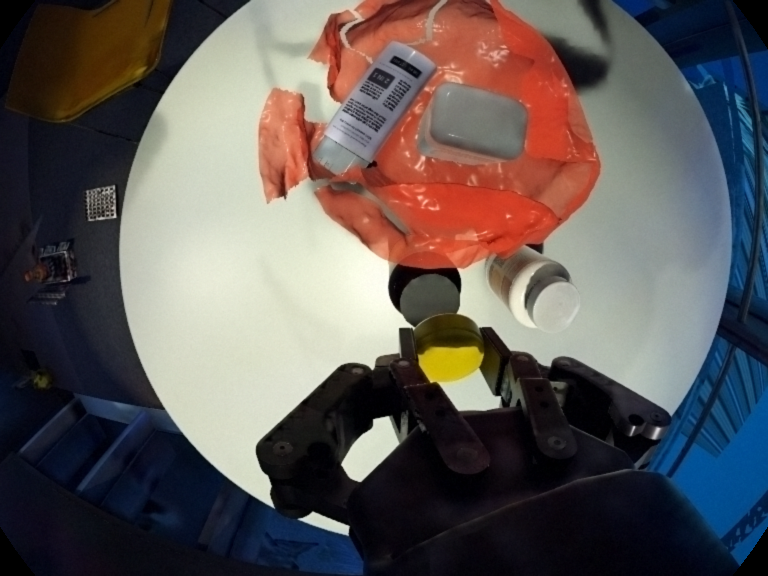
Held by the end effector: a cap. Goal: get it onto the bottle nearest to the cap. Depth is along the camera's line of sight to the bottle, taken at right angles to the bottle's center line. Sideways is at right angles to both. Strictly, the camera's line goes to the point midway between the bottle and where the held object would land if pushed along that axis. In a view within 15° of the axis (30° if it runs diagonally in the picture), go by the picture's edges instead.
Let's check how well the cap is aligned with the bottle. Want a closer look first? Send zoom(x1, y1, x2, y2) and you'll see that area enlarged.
zoom(370, 210, 550, 390)
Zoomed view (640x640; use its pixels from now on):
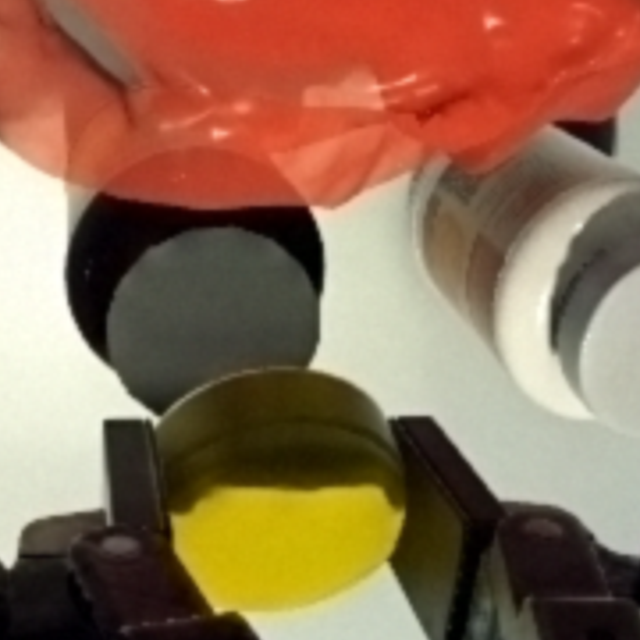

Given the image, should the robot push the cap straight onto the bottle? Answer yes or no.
No. Tilt the cap's tail end 5 degrees right and 17 degrees towards the camera, pivoting on its leading end. Shift the cap 0.001 m left and 0.015 m towards the camera. Then slide it straight on.
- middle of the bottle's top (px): (214, 331)
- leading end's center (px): (266, 463)
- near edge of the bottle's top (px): (181, 233)
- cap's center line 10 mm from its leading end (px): (275, 511)
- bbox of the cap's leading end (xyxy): [139, 367, 391, 544]
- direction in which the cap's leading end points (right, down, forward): [0.00, -0.60, 0.80]
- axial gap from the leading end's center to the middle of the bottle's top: 0.019 m
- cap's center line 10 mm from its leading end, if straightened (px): (277, 495)
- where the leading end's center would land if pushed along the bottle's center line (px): (248, 408)
